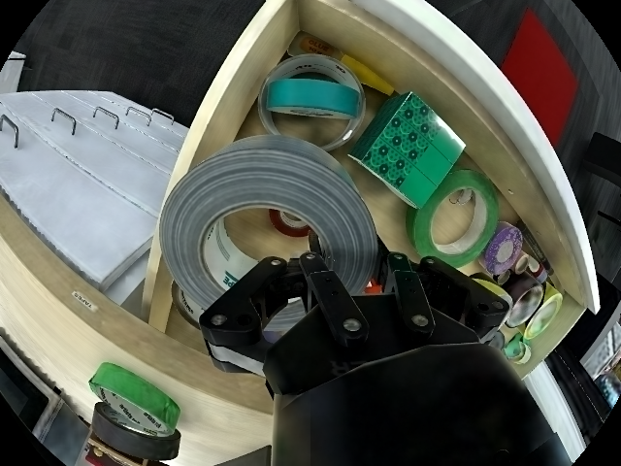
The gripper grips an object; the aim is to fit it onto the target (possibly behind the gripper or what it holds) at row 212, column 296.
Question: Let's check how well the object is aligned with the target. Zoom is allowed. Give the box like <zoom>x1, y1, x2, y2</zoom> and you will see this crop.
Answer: <zoom>150, 70, 440, 360</zoom>
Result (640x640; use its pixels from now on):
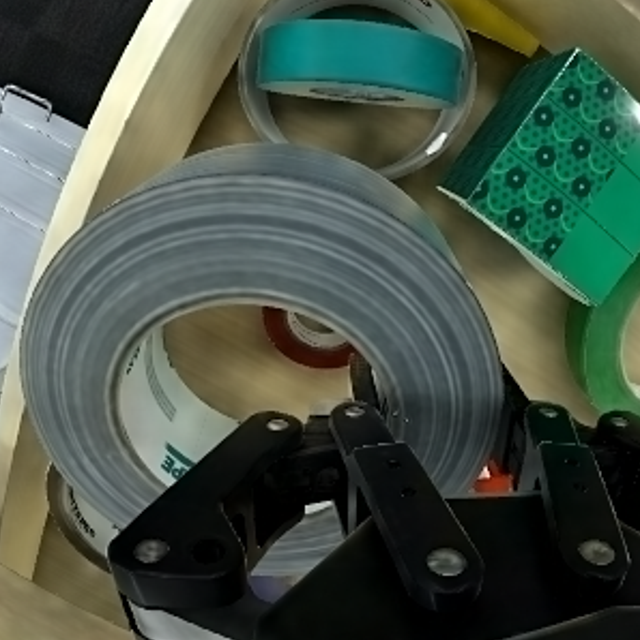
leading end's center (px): (268, 342)
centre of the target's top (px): (324, 314)
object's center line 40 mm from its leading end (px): (254, 411)
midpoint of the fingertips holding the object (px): (426, 382)
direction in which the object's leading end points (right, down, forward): [-0.03, -0.52, 0.85]
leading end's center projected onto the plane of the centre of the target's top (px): (283, 303)
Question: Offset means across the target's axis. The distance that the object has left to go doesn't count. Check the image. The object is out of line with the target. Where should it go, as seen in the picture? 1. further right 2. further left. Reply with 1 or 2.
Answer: 1
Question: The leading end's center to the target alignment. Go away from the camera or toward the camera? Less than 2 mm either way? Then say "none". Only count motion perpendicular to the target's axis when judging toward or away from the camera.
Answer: none
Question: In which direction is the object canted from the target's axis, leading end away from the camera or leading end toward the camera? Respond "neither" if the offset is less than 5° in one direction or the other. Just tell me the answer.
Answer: toward
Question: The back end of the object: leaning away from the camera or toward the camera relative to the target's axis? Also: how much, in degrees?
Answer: away, 7°
